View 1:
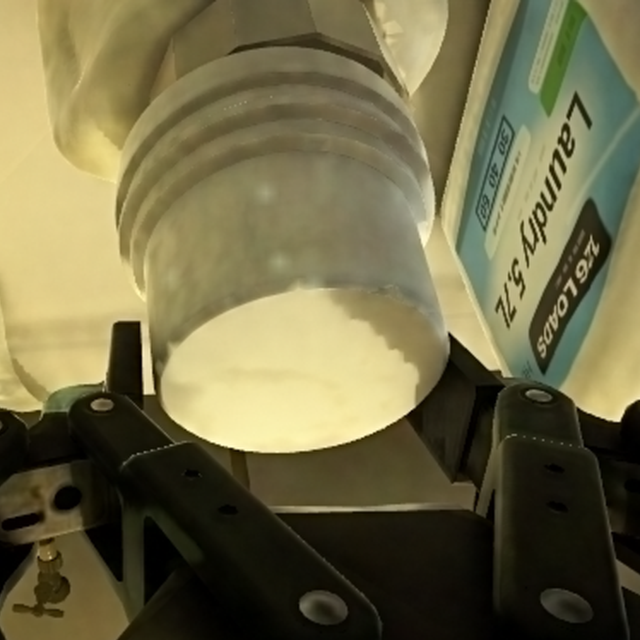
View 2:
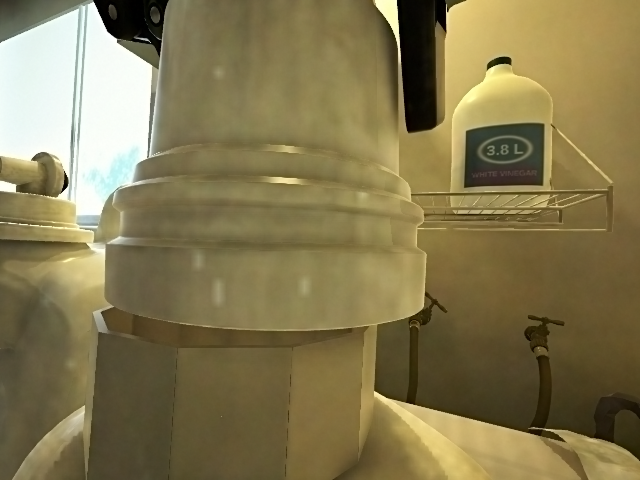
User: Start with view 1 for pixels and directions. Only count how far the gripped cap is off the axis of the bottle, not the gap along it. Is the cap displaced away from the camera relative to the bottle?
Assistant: Yes
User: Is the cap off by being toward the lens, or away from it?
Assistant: Away from the lens, 3 mm.
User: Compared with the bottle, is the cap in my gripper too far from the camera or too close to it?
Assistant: It's too far from the camera.
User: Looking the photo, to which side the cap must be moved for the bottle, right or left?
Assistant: Right
